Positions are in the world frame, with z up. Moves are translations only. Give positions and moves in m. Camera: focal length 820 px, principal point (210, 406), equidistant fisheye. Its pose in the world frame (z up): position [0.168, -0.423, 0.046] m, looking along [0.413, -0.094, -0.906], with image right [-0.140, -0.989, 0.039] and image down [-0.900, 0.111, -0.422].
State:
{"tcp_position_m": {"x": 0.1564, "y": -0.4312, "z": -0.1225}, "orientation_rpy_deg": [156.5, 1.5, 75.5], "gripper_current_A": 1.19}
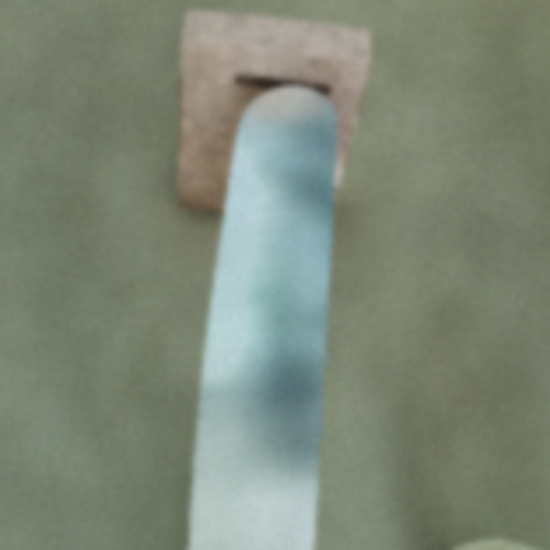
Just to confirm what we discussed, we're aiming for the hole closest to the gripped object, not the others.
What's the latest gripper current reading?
1.19 A
